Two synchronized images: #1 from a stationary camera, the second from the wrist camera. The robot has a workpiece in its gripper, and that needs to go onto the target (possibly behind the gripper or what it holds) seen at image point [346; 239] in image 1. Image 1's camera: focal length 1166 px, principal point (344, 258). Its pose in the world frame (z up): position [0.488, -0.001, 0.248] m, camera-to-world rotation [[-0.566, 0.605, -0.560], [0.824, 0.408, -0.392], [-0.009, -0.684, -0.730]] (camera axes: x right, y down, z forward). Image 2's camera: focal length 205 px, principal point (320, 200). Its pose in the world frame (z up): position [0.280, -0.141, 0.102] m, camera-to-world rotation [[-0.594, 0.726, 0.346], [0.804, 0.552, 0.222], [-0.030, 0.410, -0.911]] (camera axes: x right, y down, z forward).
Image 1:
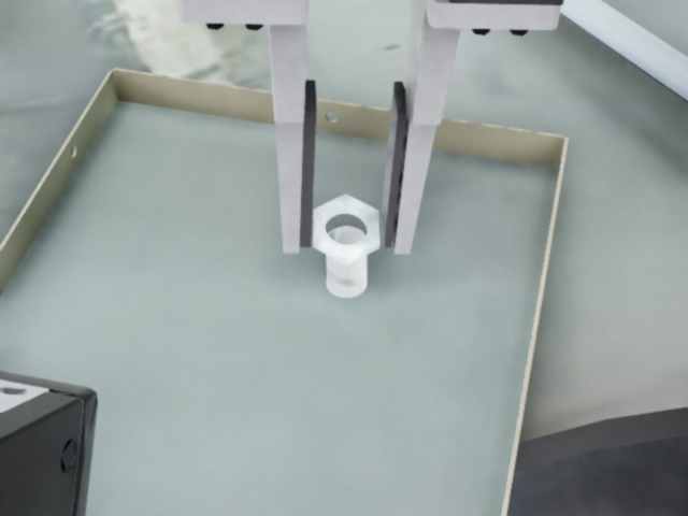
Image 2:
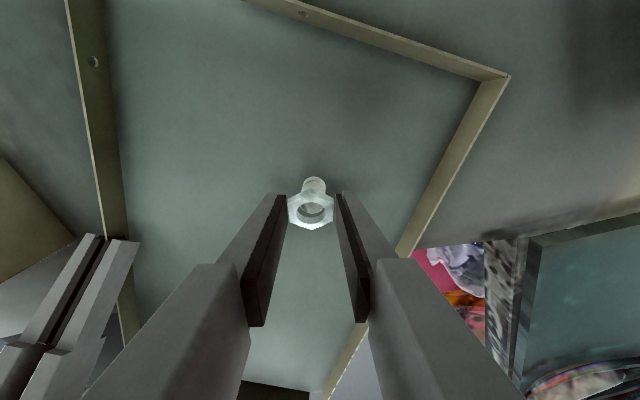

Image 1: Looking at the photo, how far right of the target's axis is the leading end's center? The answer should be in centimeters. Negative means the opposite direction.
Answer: 0.0
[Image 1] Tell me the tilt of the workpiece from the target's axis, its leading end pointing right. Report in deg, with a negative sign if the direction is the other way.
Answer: -5
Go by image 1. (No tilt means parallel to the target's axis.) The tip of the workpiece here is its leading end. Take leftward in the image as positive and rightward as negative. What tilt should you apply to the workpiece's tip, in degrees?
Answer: -5°
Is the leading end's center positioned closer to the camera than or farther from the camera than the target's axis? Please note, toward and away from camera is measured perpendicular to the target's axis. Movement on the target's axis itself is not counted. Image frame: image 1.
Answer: Closer
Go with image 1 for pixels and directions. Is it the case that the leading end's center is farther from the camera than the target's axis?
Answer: No
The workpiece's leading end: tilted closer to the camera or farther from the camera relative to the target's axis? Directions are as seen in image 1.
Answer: Farther
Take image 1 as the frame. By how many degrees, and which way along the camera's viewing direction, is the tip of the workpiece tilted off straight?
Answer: 15° away from the camera
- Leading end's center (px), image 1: (345, 232)
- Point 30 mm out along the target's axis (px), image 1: (345, 154)
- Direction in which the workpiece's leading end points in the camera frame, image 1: [-0.07, 0.46, 0.88]
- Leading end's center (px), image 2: (310, 207)
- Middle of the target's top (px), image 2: (311, 202)
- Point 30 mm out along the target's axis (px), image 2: (304, 248)
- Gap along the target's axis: 0.3 cm
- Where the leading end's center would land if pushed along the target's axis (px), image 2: (311, 203)
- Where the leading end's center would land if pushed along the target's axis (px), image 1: (345, 240)
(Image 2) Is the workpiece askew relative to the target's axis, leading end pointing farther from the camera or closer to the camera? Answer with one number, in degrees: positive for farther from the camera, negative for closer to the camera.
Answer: -15
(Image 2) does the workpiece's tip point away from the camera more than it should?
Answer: no
